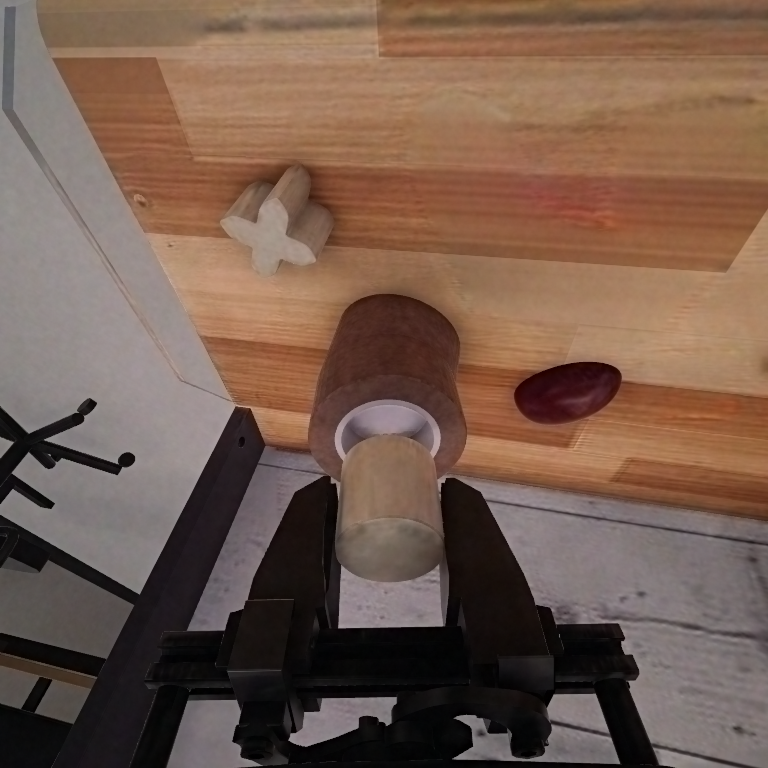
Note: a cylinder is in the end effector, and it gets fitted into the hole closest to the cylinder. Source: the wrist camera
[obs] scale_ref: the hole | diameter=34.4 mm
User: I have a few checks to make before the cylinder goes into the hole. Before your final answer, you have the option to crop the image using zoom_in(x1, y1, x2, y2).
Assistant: zoom_in(200, 240, 550, 590)
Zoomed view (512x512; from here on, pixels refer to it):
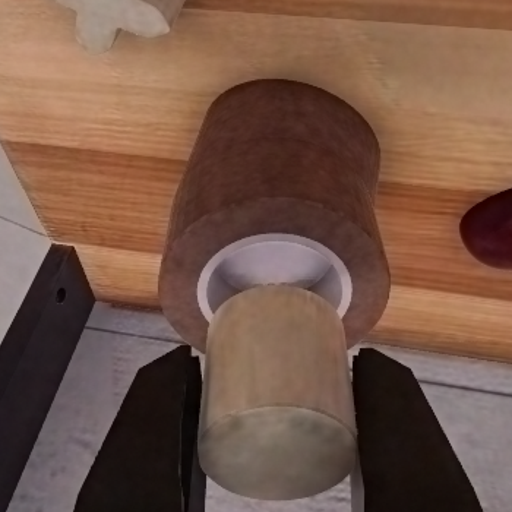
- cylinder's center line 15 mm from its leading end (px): (277, 390)
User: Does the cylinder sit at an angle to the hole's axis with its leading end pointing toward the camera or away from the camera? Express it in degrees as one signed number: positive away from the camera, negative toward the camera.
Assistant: 0
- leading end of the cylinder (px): (275, 333)
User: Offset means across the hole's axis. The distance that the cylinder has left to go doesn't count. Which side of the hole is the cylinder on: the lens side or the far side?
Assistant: the lens side
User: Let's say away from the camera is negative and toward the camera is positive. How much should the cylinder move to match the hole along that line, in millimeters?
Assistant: -10.9 mm
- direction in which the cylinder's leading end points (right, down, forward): [-0.01, -0.58, 0.82]
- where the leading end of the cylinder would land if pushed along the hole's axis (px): (273, 261)
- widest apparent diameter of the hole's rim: 136 px
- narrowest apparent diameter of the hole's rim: 101 px
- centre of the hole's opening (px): (274, 294)
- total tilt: 1 degree
